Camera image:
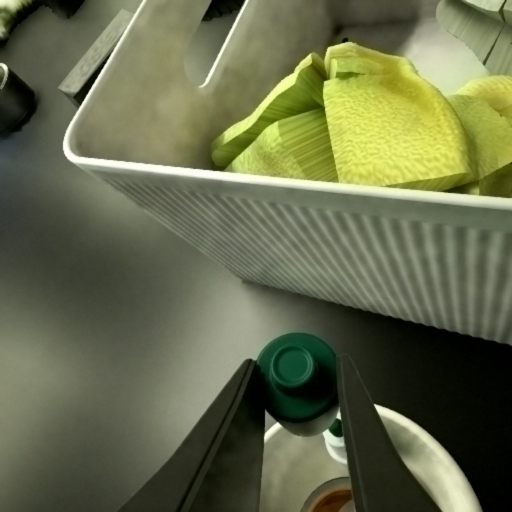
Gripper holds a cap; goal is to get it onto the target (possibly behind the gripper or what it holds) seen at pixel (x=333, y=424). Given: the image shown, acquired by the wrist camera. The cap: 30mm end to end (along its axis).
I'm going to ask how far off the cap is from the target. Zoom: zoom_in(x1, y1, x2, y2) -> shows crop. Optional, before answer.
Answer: zoom_in(230, 300, 390, 460)
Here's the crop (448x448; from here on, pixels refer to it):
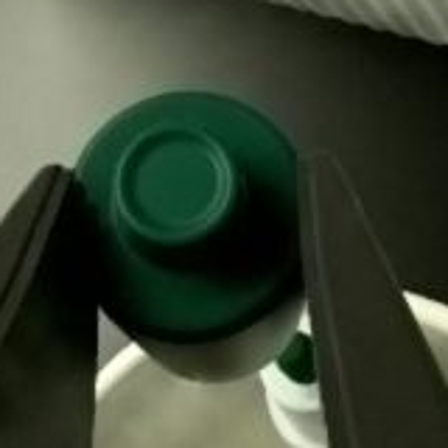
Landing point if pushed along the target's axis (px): x=293, y=334
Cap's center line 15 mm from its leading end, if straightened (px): x=161, y=257
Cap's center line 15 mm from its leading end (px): x=194, y=237

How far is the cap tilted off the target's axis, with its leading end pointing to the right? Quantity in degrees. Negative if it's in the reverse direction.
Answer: -11

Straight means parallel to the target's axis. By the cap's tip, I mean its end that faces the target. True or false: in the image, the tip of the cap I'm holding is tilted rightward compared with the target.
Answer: False
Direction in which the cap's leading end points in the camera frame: [0.20, 0.55, 0.81]
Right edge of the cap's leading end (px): x=307, y=286

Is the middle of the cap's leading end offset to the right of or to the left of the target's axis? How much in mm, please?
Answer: 0.6 mm right

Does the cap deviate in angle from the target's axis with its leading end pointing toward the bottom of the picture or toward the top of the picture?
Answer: Down

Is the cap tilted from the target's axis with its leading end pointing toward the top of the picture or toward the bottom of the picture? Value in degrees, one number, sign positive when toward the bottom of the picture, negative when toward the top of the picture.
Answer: 5
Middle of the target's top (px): x=289, y=348
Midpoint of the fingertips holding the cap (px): x=182, y=185
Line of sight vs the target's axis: 15°
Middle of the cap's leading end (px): x=213, y=287
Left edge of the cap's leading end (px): x=122, y=289

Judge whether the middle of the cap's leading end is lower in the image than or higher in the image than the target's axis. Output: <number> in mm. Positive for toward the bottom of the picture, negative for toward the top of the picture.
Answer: -1.5

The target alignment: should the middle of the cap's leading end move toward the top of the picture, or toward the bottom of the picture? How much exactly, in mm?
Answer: 1.5 mm down

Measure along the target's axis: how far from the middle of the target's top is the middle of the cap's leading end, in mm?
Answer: Can't tell exactly from nearly end-on: roughly 20 to 36 mm. A side view would settle it.
